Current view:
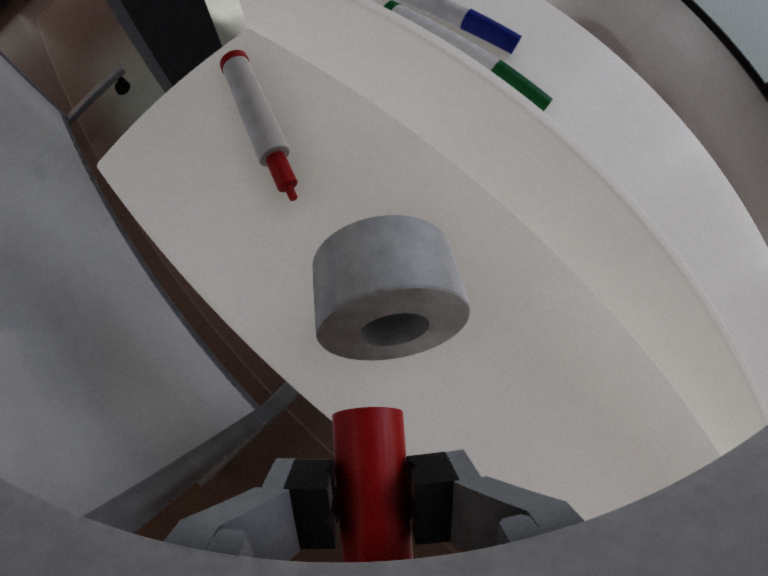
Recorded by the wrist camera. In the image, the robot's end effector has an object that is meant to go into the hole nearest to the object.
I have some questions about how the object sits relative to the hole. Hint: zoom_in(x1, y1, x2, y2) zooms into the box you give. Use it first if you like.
zoom_in(200, 216, 560, 576)
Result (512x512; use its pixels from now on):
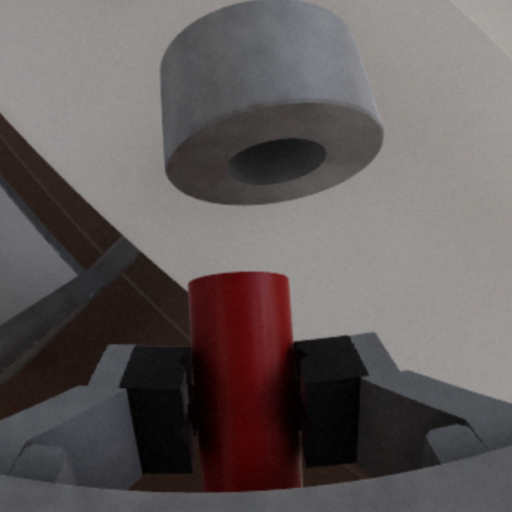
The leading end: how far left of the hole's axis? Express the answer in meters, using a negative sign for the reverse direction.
0.011
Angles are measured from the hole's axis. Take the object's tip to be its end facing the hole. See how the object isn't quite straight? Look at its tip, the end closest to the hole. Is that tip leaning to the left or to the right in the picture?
Right
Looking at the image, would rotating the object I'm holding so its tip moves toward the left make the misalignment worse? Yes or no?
No
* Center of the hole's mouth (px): [276, 163]
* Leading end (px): [238, 283]
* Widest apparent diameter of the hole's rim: 101 px
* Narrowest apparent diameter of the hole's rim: 43 px
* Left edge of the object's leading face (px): [188, 286]
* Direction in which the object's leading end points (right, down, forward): [-0.07, -0.84, 0.54]
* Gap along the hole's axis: 0.024 m
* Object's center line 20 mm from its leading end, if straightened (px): [254, 388]
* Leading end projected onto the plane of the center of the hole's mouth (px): [223, 169]
